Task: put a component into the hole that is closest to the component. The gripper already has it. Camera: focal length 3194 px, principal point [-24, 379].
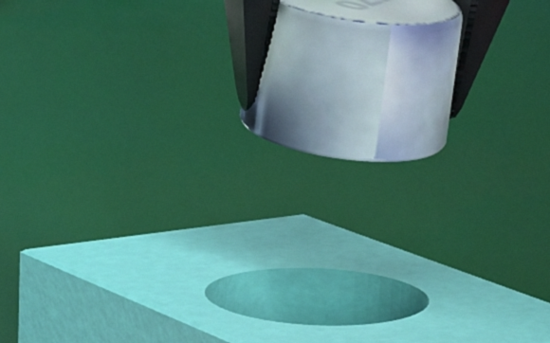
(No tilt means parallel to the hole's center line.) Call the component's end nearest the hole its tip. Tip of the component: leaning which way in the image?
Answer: Left
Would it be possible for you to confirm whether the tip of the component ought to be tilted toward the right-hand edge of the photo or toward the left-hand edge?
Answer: It ought to be tilted toward the right-hand edge.
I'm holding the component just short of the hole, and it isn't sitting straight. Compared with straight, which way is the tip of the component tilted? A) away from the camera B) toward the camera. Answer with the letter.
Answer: A
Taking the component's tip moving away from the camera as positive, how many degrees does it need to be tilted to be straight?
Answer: -4°
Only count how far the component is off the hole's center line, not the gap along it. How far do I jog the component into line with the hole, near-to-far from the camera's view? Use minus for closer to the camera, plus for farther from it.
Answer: -9.0 mm
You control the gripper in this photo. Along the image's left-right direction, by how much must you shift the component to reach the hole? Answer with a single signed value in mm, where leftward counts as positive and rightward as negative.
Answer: +2.7 mm
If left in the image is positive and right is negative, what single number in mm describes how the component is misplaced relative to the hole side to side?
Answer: -2.7 mm
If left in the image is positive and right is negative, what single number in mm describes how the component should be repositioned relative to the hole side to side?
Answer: +2.7 mm
